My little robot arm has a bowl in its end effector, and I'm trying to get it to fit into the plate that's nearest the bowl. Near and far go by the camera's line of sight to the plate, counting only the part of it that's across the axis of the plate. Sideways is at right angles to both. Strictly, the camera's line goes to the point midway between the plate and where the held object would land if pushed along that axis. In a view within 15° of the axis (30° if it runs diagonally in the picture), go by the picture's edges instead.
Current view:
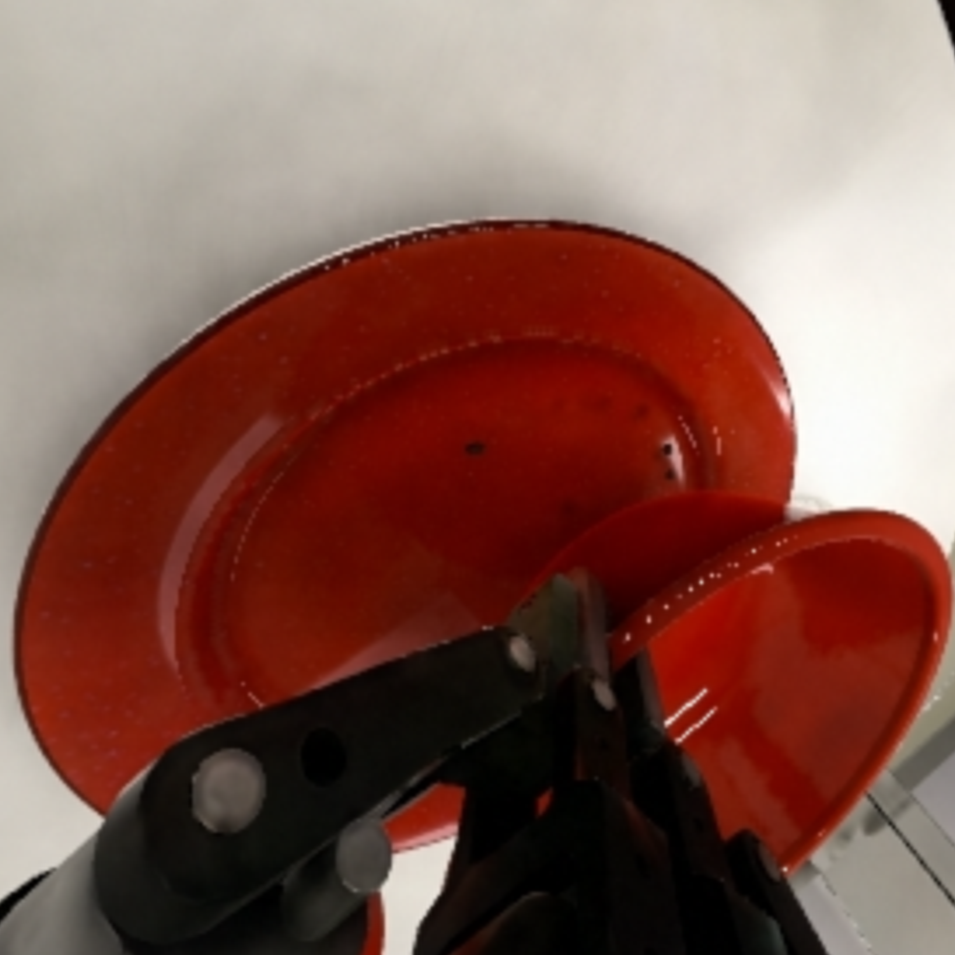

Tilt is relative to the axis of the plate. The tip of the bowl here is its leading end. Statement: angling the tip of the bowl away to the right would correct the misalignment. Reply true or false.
true
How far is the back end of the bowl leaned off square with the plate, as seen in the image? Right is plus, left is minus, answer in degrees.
2°
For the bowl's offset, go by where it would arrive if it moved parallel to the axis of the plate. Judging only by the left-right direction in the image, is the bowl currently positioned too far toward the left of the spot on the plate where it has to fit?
No
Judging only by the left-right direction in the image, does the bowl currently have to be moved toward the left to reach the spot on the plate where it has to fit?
Yes
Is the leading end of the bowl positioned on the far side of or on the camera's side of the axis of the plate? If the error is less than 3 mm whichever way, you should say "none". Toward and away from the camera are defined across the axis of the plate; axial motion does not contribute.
far side
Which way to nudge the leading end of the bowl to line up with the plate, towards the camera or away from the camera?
towards
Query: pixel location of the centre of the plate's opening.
[537, 581]
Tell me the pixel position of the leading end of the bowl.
[636, 615]
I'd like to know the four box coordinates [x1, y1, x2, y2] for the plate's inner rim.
[158, 285, 785, 811]
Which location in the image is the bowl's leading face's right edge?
[747, 534]
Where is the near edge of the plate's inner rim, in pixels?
[379, 331]
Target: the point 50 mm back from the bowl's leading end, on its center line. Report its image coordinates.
[723, 740]
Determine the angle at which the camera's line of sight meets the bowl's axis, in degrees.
54°
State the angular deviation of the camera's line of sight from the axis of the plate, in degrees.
48°
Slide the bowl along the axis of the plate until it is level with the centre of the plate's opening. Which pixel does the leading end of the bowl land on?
[605, 568]
